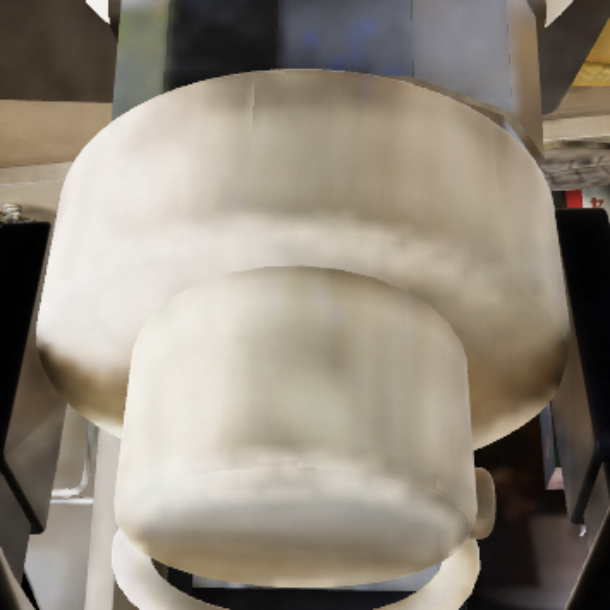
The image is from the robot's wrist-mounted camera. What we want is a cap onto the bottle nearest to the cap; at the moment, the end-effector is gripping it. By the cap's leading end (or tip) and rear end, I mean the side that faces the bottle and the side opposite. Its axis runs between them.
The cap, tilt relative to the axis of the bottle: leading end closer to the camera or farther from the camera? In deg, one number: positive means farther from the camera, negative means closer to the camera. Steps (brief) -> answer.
If it were straight, the cap would be seen about 70° from end-on
It's seen about 56° from end-on
Its rear end leans 70 - 56 = 14° closer to the camera, so its leading end points farther from the camera
Answer: +14
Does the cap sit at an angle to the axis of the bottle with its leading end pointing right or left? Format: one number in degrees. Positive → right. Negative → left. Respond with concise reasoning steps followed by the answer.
Leading end at (307, 232)
30 mm back along its center line: (302, 423)
If it were straight, that would be at (304, 439)
The difference has a component of 0.9 px left
At about 7.53 px/mm, that's 0.9 / 7.53 = 0.1 mm
Its rear end leans asin(0.1 / 30) = 0° that way
Answer: 0
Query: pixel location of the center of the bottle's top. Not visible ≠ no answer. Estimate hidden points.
(325, 172)
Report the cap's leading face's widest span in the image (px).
491 px
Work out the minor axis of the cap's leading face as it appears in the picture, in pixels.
283 px
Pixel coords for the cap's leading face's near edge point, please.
(307, 63)
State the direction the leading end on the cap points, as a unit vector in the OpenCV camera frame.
[0.01, -0.83, 0.56]
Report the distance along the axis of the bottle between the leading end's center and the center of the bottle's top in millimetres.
9.6 mm
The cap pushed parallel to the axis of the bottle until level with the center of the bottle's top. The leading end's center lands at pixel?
(308, 171)
